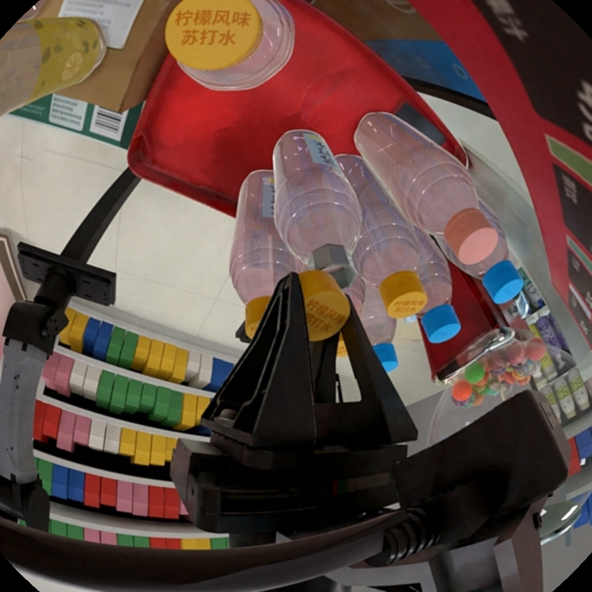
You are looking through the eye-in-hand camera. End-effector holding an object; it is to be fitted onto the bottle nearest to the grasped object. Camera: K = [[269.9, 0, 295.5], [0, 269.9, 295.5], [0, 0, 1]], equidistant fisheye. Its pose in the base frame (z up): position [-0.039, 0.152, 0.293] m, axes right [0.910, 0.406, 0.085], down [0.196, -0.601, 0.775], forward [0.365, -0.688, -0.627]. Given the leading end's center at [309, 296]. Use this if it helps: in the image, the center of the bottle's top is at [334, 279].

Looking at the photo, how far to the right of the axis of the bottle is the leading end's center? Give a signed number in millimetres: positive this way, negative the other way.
-14.7
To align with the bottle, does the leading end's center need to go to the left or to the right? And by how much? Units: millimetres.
Right, 14.7 mm
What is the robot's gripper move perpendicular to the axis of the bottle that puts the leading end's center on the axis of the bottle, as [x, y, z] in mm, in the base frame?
[13.4, 6.5, 0.0]
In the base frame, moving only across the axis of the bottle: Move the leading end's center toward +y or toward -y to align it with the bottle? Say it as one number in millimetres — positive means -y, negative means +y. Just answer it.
-6.5
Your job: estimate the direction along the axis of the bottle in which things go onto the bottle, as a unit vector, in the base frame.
[0.00, 0.00, -1.00]
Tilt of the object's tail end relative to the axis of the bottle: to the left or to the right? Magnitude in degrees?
Right, 13°
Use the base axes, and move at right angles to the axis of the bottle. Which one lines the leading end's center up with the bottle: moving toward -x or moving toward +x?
+x
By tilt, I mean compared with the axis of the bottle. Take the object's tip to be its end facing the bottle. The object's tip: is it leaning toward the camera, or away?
away
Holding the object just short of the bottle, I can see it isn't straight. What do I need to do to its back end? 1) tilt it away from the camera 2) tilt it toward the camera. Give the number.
1
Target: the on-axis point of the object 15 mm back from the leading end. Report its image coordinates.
[318, 313]
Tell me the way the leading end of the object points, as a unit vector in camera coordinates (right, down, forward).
[-0.25, -0.54, 0.81]
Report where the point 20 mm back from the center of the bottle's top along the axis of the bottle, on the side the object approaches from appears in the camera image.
[341, 308]
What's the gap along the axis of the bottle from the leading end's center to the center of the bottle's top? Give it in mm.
10.6 mm
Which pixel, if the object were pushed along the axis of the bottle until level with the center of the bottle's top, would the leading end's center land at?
[307, 281]
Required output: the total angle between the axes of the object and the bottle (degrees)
20°
